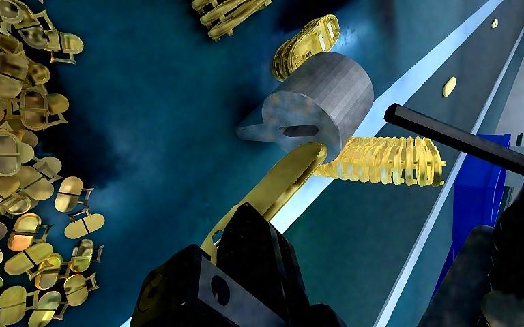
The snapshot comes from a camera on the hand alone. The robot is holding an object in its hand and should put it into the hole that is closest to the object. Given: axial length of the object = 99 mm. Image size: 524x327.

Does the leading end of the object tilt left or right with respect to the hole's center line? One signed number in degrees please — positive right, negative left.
4

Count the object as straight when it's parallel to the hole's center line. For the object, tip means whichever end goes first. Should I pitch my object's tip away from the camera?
Yes.

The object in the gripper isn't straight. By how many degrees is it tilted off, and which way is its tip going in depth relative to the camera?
11°, tip toward the camera

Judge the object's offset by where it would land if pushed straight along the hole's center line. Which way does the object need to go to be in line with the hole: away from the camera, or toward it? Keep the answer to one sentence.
It needs to go away from the camera.

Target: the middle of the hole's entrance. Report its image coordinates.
(298, 131)

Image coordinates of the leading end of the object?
(318, 144)

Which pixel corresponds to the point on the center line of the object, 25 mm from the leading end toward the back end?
(292, 170)

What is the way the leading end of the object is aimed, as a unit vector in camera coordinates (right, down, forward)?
[0.68, -0.68, 0.27]

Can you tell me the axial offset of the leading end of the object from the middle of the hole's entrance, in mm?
3 mm

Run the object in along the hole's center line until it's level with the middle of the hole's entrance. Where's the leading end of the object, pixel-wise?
(320, 141)

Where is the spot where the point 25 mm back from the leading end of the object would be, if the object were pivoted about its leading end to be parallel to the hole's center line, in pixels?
(297, 170)
